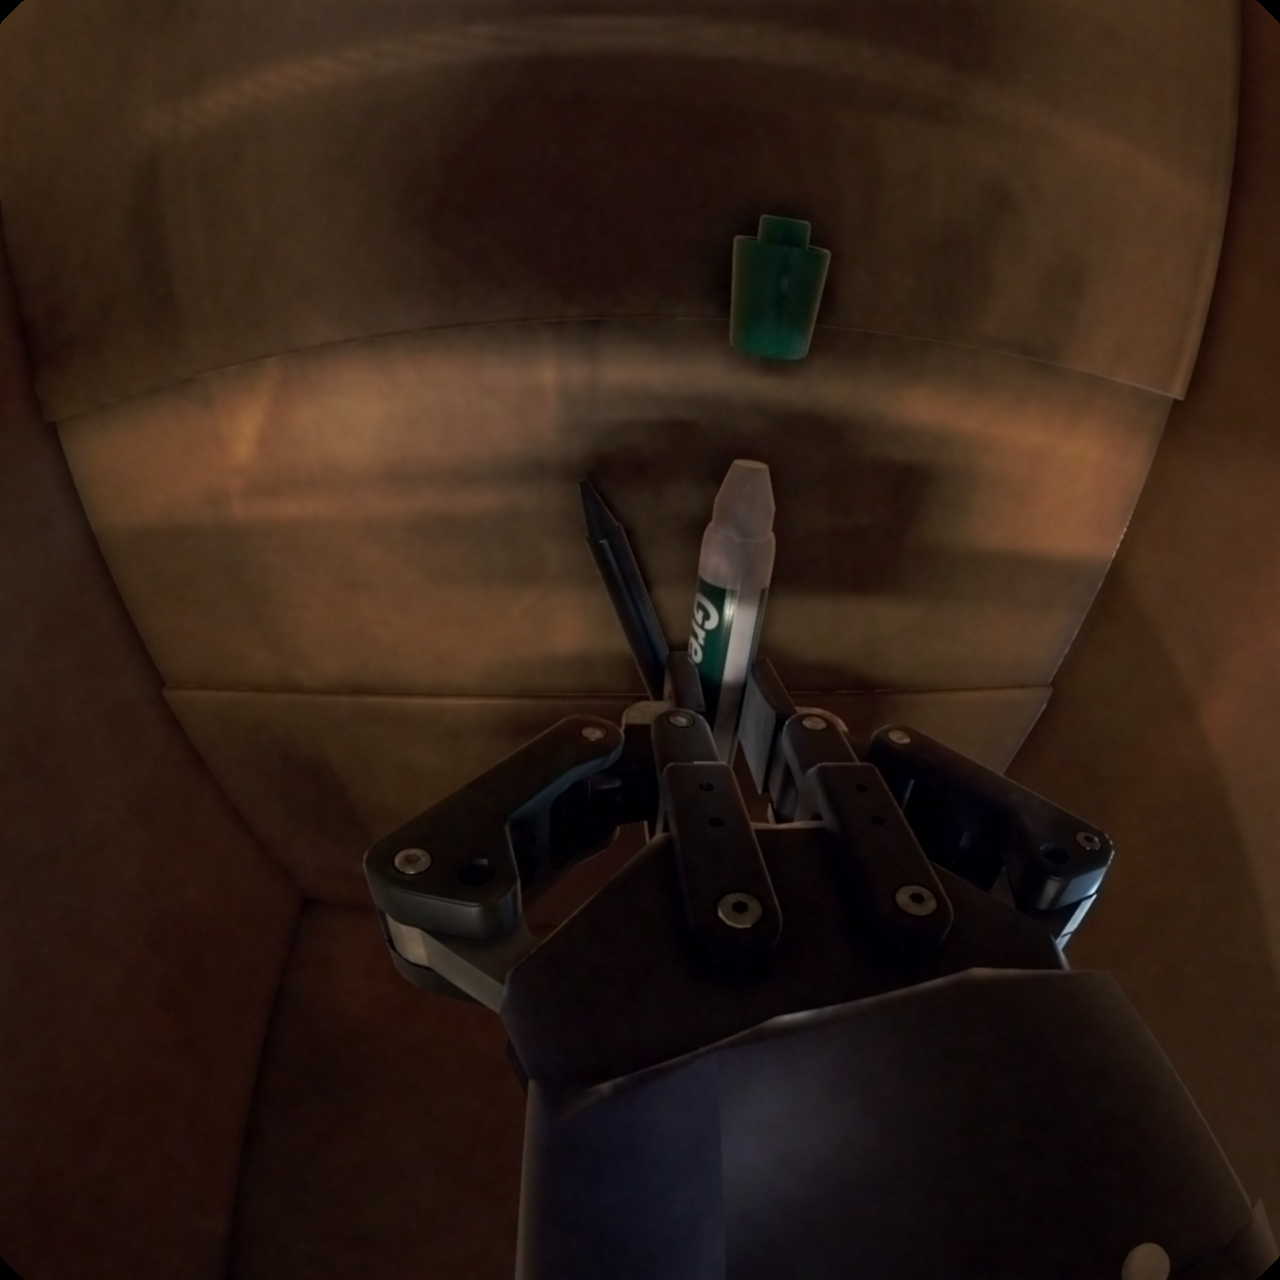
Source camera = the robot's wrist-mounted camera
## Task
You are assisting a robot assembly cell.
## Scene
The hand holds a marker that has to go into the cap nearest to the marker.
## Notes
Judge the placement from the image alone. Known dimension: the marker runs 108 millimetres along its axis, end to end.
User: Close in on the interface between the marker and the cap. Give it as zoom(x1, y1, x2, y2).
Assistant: zoom(560, 320, 930, 690)
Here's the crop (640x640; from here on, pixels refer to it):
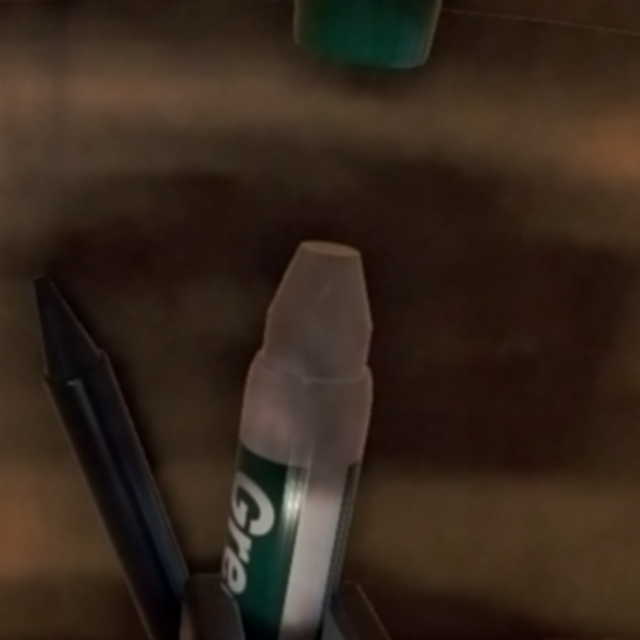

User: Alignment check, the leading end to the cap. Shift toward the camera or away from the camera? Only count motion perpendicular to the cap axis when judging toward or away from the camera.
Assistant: toward

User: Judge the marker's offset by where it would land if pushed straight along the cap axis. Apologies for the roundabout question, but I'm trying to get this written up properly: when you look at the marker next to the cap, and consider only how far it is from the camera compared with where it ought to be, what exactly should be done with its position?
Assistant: Move it closer to the camera

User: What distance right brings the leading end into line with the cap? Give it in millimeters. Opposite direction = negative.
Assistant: -0.1

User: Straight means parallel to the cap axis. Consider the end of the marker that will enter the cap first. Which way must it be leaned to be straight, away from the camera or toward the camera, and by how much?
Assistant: Toward the camera, 12.5°

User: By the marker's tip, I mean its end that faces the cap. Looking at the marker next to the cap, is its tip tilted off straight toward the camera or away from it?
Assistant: Its tip is tilted off away from the camera.

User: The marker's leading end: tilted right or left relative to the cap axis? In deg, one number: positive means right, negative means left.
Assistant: -1.4

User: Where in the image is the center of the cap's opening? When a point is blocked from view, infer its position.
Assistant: (360, 48)

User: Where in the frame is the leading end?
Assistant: (329, 248)

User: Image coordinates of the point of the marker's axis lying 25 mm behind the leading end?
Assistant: (304, 419)

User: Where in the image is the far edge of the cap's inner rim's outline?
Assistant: (362, 36)

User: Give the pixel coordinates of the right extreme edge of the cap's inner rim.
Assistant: (420, 59)

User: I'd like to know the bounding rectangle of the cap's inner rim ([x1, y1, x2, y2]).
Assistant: [300, 33, 419, 66]

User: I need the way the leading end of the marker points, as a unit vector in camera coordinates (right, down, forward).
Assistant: [0.08, -0.87, -0.48]

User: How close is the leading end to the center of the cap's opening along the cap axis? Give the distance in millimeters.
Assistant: 28.7 mm

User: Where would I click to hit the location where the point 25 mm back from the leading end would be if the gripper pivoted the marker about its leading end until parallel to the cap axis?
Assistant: (303, 402)

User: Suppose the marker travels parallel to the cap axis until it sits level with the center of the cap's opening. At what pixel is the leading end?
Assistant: (361, 44)
